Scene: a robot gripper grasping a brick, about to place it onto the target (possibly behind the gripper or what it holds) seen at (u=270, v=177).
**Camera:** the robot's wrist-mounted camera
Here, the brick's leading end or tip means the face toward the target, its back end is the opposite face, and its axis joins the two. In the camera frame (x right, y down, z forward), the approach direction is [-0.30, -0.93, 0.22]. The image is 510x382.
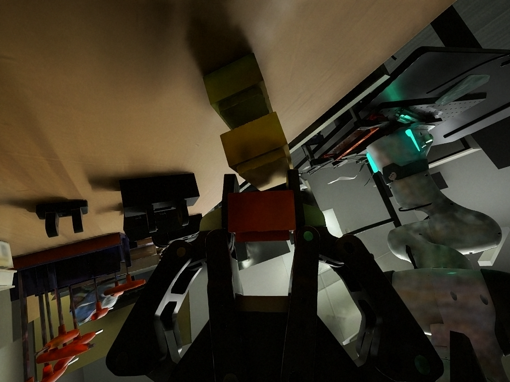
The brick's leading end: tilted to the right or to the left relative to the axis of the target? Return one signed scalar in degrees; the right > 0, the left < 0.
15.2
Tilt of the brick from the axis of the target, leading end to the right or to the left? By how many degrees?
15.2° right
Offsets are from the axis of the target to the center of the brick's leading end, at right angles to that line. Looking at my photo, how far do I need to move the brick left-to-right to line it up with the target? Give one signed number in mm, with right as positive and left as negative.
+10 mm
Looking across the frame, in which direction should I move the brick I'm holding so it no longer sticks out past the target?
To the right.
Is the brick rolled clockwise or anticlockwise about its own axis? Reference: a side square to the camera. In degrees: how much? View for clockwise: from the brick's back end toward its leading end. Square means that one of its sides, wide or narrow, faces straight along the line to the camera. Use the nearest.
1.3° anticlockwise
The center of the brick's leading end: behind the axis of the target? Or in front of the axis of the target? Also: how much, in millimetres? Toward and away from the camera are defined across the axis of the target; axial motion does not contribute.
Unclear from this view: somewhere between 3 mm in front and 8 mm behind. A closer look or another angle would help.
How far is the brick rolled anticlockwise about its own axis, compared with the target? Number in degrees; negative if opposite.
-10.6
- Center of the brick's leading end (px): (262, 202)
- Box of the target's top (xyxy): [236, 155, 293, 191]
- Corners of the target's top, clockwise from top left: (236, 174), (287, 155), (293, 179), (260, 191)
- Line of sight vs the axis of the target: 75.2°
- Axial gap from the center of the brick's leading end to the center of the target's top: 13 mm
